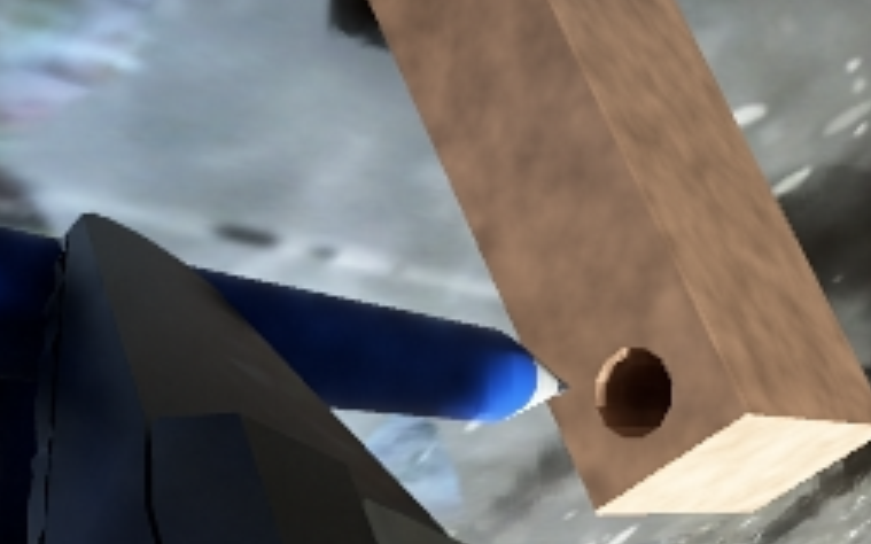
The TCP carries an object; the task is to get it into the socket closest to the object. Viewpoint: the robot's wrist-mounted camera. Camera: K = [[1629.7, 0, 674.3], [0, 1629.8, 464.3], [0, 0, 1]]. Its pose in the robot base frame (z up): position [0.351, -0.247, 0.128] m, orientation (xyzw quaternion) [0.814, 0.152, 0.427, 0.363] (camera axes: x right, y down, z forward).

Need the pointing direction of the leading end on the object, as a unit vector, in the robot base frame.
[0.96, -0.24, -0.12]
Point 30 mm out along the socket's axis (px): [423, 372]
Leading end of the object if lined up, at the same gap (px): [567, 386]
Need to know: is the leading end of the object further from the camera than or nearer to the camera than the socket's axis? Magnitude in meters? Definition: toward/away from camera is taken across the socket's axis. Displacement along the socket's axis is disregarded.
0.000 m
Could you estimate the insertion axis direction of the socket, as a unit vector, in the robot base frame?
[0.99, -0.11, 0.00]
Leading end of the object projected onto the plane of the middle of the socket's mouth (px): [632, 394]
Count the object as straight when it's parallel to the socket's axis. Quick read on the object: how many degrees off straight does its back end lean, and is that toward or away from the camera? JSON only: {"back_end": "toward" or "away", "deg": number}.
{"back_end": "toward", "deg": 10.3}
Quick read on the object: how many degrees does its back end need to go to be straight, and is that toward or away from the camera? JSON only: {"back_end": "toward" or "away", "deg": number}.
{"back_end": "away", "deg": 10.3}
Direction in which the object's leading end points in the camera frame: [0.36, 0.02, 0.93]
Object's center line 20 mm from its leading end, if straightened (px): [417, 373]
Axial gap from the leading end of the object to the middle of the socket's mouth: 0.011 m
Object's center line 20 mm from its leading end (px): [456, 371]
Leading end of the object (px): [566, 387]
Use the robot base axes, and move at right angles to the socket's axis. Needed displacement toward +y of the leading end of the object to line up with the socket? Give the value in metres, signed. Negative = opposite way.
0.000
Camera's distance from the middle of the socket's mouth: 15.3 cm
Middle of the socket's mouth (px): [633, 392]
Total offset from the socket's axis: 0.000 m
